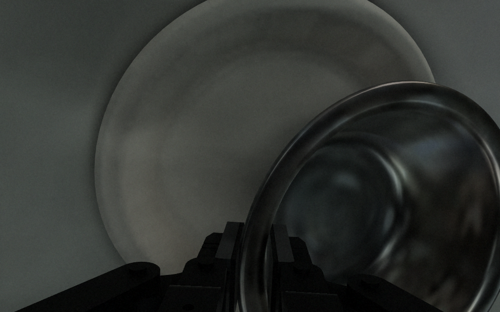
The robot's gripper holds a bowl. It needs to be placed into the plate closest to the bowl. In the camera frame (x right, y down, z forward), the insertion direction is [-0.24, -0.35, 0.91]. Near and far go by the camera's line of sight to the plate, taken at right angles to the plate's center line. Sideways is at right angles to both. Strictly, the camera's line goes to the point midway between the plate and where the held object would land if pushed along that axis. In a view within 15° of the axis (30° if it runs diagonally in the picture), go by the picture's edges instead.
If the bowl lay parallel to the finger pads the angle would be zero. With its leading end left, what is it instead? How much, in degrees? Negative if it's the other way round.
22
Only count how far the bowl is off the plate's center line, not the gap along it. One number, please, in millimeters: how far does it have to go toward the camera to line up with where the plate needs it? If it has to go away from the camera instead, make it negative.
+31.1 mm
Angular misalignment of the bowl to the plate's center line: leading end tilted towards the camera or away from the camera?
away
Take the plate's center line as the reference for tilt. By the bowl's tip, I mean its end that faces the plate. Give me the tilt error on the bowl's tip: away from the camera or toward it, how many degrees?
Away from the camera, 3°
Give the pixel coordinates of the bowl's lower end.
(334, 213)
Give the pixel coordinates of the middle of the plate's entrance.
(286, 175)
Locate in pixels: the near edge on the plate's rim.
(176, 52)
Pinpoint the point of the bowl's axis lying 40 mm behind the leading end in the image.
(386, 244)
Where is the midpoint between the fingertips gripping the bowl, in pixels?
(254, 253)
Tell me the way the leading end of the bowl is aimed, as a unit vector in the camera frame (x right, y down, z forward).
[-0.34, -0.19, 0.92]
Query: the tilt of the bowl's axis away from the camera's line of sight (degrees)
38 deg
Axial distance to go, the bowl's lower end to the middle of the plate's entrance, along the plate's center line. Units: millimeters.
8.7 mm
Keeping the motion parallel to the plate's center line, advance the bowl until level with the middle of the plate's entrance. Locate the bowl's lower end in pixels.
(327, 205)
